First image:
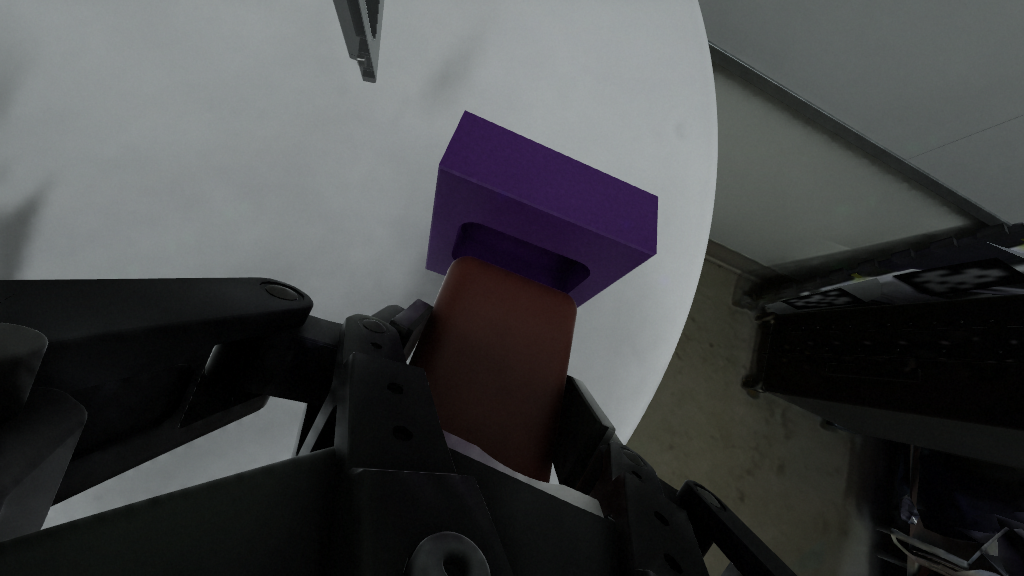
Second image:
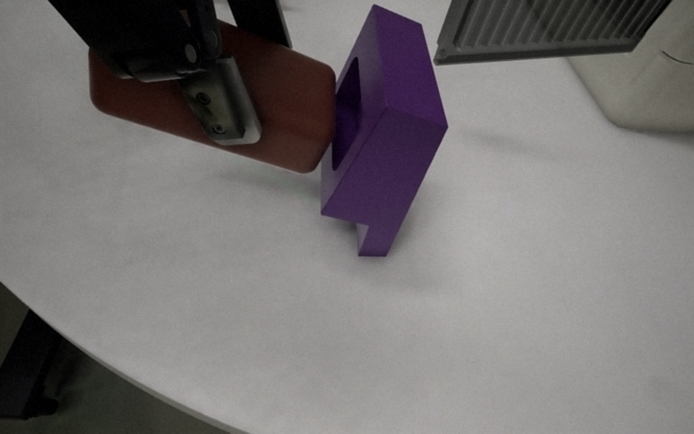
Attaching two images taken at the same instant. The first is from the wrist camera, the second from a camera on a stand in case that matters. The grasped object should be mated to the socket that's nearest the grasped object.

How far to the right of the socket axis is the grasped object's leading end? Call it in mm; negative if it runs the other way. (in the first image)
0
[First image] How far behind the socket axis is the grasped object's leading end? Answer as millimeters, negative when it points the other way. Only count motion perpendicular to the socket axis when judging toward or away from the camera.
8
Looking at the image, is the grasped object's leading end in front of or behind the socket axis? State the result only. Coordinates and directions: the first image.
Behind
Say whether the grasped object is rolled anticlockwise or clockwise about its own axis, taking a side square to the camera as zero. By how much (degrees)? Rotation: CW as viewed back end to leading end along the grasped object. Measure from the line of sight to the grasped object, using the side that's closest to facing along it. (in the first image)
Clockwise, 10 degrees
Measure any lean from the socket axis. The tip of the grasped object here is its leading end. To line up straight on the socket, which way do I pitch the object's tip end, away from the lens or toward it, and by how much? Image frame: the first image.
Toward the lens, 2°
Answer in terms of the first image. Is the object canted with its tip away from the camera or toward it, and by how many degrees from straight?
Tip away from the camera, 2°
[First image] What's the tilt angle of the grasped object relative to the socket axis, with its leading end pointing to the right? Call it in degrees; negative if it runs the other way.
1
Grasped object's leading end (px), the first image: [511, 286]
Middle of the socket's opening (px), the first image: [517, 265]
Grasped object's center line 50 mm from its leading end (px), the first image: [477, 402]
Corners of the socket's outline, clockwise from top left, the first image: [461, 216], [598, 269], [559, 301], [449, 261]
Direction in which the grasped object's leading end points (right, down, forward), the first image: [0.24, -0.84, 0.49]
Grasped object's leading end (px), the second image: [326, 123]
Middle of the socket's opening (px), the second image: [345, 112]
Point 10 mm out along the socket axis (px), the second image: [326, 106]
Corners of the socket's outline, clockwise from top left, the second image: [357, 50], [363, 124], [332, 177], [331, 104]
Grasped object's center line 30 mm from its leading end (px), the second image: [268, 102]
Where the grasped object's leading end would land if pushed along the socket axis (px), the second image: [338, 126]
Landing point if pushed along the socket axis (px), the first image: [514, 274]
